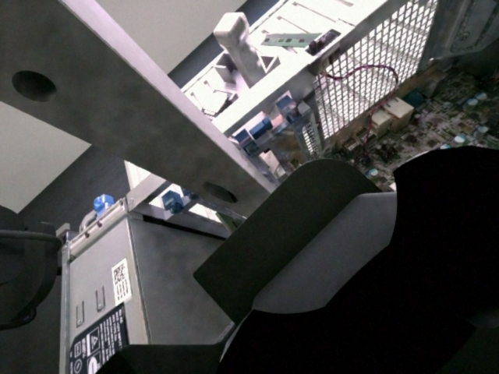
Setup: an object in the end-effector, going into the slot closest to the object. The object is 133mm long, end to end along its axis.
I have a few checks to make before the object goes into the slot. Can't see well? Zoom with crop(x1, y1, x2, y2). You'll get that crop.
crop(180, 150, 280, 250)
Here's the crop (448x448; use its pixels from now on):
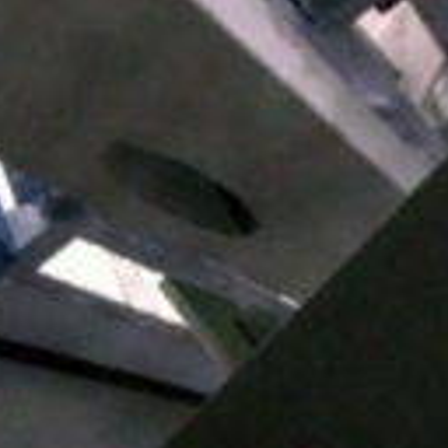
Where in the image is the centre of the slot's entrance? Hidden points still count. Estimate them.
(188, 195)
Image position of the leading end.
(221, 300)
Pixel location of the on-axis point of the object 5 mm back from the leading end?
(244, 328)
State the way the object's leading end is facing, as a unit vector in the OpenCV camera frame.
[-0.62, -0.63, 0.46]
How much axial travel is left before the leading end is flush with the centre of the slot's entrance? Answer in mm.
10 mm
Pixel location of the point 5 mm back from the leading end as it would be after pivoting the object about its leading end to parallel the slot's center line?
(237, 332)
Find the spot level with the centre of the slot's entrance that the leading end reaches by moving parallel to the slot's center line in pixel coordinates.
(190, 238)
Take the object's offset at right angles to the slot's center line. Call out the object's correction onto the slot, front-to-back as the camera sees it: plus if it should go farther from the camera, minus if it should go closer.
-10 mm
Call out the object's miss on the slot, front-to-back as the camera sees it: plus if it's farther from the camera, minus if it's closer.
+10 mm
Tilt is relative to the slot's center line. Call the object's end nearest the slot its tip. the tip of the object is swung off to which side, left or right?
left
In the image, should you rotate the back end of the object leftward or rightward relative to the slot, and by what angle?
Leftward, 12°
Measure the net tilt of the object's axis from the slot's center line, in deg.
12 degrees
